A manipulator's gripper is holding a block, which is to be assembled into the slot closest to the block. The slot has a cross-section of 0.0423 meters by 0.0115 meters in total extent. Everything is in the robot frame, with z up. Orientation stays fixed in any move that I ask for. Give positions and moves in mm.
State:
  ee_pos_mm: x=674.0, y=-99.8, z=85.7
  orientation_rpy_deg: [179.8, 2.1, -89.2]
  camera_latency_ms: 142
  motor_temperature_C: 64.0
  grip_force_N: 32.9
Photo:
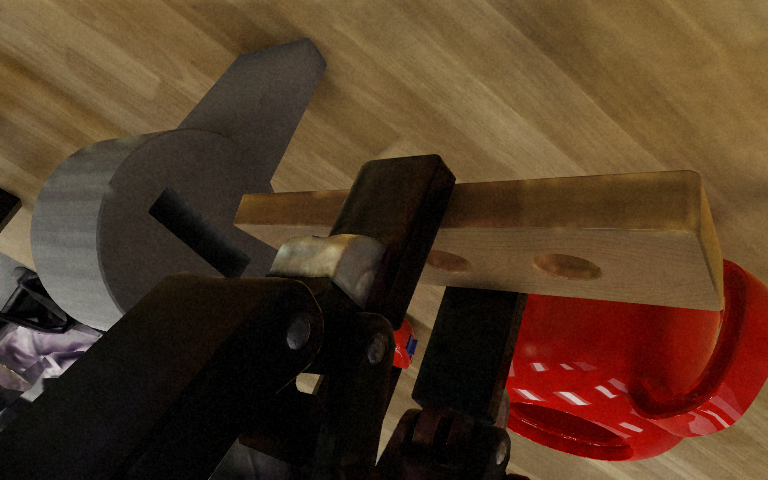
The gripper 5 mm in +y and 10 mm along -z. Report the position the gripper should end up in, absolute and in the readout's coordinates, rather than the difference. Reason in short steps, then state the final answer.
Now at x=674.0, y=-99.8, z=85.7
Move by x=0.0, y=5.0, z=-10.0
x: 674.0 + 0.0 = 674.0
y: -99.8 + 5.0 = -94.8
z: 85.7 - 10.0 = 75.7
Answer: x=674.0, y=-94.8, z=75.7
